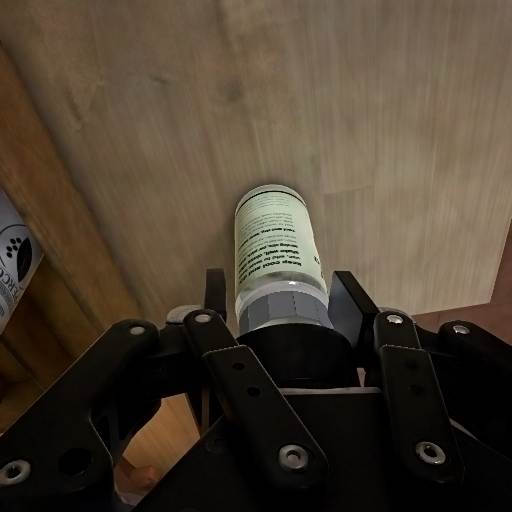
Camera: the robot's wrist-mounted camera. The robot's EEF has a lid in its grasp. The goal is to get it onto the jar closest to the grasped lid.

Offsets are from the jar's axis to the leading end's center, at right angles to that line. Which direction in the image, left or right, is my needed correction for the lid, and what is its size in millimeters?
Right, 1.8 mm

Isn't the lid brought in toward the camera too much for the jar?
Yes

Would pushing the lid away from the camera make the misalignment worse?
No

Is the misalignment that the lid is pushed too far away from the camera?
No

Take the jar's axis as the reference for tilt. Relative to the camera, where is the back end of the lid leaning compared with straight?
Away from the camera

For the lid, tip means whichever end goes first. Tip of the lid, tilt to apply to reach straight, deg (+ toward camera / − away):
-7.8°

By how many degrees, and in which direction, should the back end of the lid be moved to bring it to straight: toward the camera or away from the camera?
7.8°, toward the camera
